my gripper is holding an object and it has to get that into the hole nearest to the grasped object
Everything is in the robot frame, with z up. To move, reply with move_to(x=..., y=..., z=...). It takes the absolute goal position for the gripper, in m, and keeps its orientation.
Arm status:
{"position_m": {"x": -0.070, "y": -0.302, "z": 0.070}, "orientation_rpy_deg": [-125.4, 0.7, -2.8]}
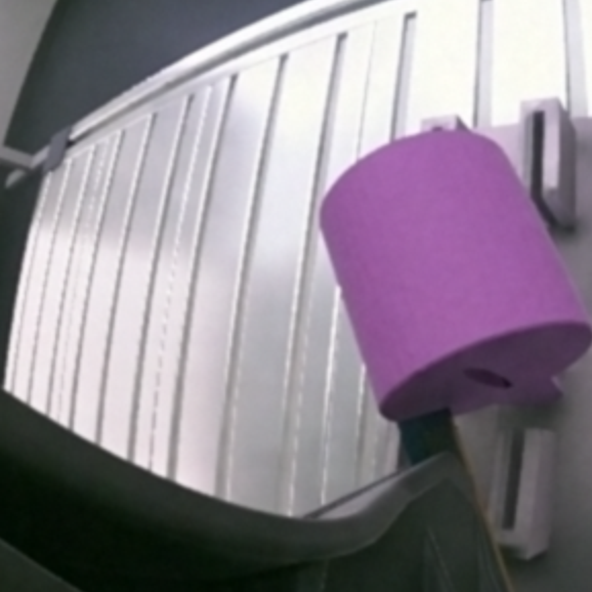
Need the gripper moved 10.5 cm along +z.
move_to(x=-0.070, y=-0.302, z=0.175)
